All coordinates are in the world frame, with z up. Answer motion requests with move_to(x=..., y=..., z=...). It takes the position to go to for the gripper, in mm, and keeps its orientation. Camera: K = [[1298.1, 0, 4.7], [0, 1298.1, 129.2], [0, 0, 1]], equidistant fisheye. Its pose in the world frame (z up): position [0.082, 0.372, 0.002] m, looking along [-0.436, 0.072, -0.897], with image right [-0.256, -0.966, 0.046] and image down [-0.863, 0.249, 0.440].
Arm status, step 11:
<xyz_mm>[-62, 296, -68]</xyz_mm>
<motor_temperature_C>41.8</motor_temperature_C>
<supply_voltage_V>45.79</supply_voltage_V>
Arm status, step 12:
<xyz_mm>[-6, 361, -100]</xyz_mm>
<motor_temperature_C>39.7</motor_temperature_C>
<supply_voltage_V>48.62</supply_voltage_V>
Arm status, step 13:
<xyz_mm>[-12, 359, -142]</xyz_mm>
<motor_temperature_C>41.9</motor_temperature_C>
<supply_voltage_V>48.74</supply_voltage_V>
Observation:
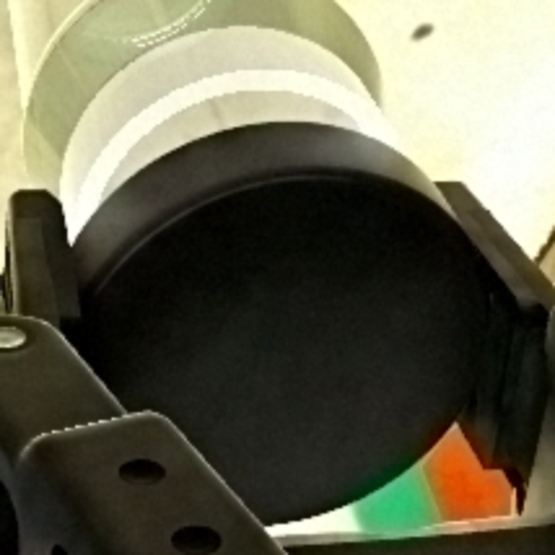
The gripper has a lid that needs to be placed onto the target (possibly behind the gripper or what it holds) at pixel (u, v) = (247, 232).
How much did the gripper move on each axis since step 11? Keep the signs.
[50, 63, -74]
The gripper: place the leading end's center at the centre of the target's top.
move_to(x=-1, y=359, z=-142)
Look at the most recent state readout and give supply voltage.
48.74 V
